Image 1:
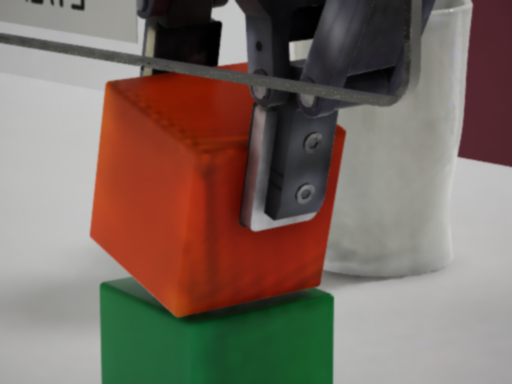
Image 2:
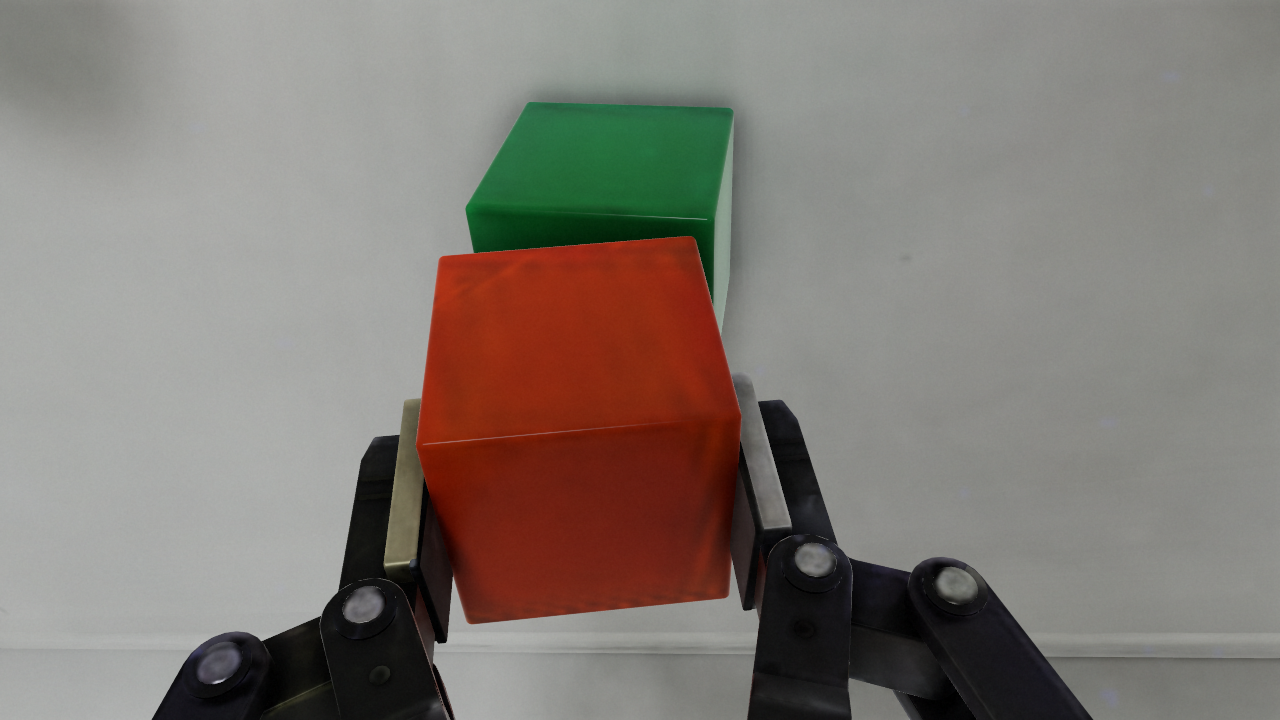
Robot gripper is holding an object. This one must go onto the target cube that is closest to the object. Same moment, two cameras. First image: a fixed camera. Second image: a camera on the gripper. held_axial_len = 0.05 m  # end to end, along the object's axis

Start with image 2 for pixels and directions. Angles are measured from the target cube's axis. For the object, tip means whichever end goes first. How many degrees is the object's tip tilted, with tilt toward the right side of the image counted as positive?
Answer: -14.4°
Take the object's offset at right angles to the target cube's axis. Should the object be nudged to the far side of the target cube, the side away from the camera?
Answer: No
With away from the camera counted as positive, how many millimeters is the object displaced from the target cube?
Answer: 3.0 mm
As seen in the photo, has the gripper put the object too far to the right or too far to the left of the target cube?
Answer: It has put it too far to the left.
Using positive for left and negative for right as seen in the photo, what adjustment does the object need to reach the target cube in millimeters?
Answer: -1.6 mm
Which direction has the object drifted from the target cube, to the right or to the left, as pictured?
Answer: It has drifted to the left.
